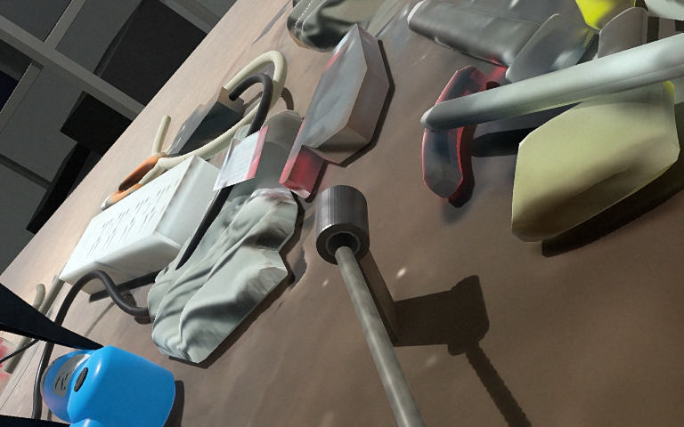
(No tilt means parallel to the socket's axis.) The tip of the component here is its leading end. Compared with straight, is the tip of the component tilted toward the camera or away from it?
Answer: The tip is tilted 14° away from the camera.

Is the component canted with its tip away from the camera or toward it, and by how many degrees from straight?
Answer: Tip away from the camera, 14°

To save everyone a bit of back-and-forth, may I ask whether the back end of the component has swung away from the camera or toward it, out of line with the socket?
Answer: Toward

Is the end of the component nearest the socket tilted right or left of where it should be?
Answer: left

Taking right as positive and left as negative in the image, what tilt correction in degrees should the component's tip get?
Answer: 9°

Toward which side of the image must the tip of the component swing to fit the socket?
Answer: Right
